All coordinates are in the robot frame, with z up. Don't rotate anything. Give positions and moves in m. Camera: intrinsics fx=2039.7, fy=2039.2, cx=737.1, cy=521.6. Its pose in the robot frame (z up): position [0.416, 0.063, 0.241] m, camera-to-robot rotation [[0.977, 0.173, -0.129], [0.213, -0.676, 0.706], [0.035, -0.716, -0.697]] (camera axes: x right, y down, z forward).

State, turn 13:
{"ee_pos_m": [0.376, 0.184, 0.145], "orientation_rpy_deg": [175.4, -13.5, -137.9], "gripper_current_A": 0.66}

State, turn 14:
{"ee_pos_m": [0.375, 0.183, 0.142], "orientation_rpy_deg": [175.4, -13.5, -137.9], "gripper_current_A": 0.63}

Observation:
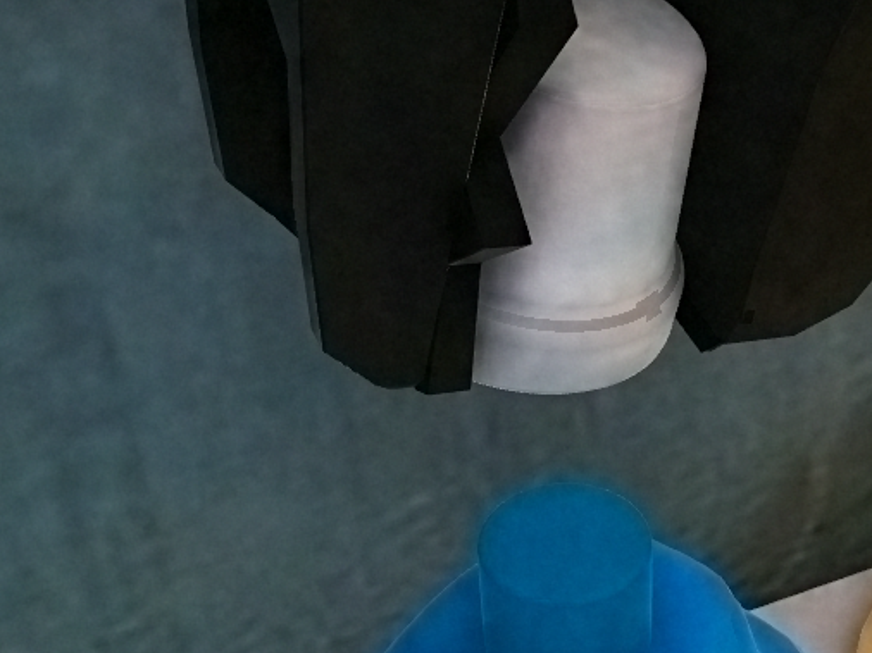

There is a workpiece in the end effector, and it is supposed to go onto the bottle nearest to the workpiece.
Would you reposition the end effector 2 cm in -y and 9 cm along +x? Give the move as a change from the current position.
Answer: [0.090, -0.020, 0.000]
